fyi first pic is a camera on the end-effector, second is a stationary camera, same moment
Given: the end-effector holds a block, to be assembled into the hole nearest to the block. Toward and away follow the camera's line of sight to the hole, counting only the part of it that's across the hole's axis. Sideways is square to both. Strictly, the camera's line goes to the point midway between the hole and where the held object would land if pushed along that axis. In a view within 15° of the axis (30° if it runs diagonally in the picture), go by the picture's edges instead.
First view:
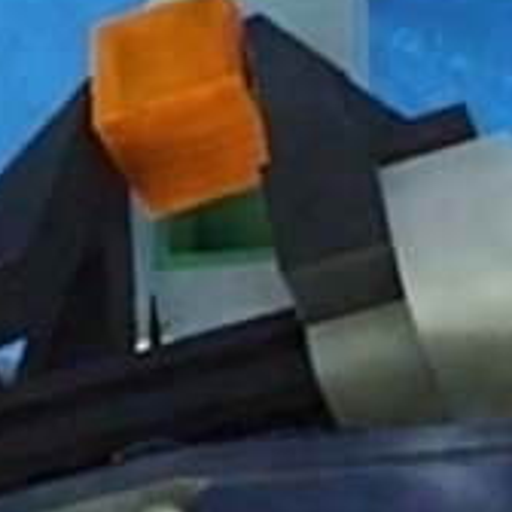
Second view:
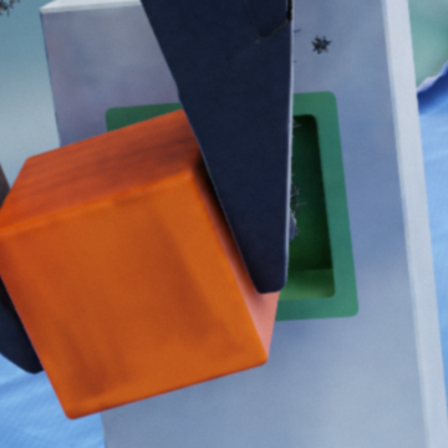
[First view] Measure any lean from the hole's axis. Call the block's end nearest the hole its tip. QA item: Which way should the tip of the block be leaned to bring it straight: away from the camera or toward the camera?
The tip should be leaned 10° away from the camera.
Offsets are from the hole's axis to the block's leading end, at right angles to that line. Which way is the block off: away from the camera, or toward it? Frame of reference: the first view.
toward
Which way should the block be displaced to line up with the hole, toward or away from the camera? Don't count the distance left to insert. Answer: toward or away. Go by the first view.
away
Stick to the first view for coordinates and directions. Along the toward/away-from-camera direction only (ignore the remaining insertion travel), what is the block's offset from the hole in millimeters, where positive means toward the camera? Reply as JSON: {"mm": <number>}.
{"mm": 8}
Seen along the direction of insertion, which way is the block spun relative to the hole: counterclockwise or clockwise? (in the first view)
It's spun counterclockwise.
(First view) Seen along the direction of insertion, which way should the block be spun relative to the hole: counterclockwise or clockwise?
It should be spun clockwise.
